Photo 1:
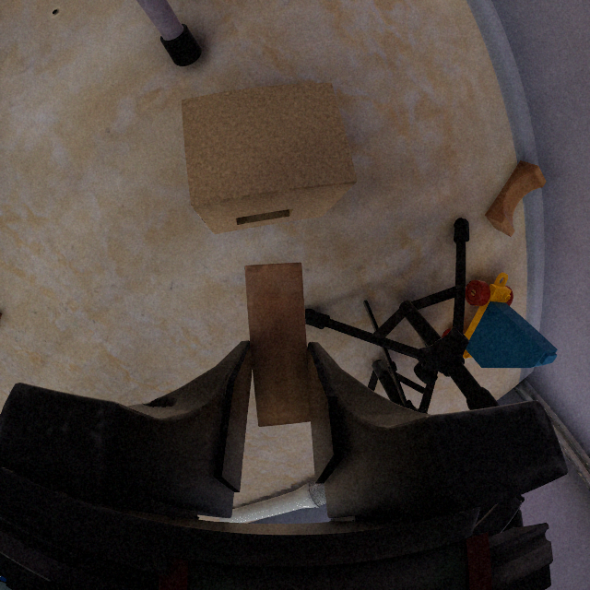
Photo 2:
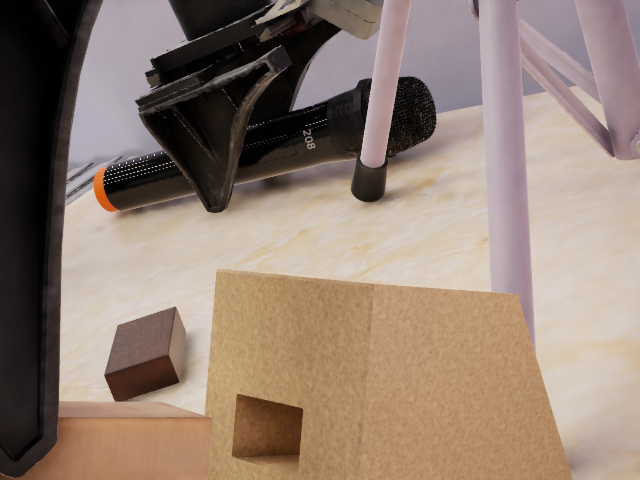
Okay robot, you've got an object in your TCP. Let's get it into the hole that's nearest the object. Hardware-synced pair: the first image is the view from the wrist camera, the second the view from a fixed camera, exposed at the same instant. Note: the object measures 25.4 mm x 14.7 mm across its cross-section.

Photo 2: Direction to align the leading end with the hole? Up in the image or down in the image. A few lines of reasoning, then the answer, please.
Leading end at (185, 442), hole at (266, 433)
Gap along the axis ≈ 22.5 mm
Pushed straight in, it lands at (265, 440)
Its miss has a component of 6.7 px down in the image
Scale that way ≈ 4.32 px/mm
Offset = 6.7 / 4.32 = 1.6 mm
Answer: Up
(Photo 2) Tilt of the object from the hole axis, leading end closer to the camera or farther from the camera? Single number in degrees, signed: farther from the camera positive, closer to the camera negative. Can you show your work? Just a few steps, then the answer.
If it were straight, the object would be seen about 57° from end-on
It's seen about 63° from end-on
Its rear end leans 63 - 57 = 6° farther from the camera, so its leading end points closer to the camera
Answer: -6
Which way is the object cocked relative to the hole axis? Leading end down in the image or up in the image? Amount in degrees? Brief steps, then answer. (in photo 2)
Leading end at (185, 442)
20 mm back along its center line: (101, 443)
If it were straight, that would be at (106, 444)
The difference has a component of 1.5 px up in the image
At about 4.72 px/mm, that's 1.5 / 4.72 = 0.3 mm
Its rear end leans asin(0.3 / 20) = 1° that way, so its leading end points down in the image
Answer: 1 deg down
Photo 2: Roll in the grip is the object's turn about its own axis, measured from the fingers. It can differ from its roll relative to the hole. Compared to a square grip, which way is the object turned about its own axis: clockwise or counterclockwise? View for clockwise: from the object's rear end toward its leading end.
Clockwise
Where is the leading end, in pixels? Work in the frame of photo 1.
(272, 264)
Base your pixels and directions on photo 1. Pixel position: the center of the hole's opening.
(264, 217)
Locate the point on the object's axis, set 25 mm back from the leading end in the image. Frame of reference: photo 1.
(275, 318)
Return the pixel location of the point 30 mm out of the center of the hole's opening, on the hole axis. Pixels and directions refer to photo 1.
(275, 280)
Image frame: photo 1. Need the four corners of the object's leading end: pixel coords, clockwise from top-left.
(244, 265), (302, 262), (297, 264), (245, 267)
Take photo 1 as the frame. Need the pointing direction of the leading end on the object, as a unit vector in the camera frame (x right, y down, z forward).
[-0.06, -1.00, -0.04]
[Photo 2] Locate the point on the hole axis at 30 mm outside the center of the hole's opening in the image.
(156, 435)
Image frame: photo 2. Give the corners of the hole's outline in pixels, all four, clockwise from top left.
(236, 393), (303, 408), (297, 476), (231, 457)
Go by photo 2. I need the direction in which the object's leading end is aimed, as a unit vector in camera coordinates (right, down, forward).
[0.84, 0.07, 0.53]
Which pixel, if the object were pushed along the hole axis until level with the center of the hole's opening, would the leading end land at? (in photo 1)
(264, 217)
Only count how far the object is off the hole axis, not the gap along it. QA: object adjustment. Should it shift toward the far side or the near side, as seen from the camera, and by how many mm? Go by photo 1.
Near side, 1.6 mm
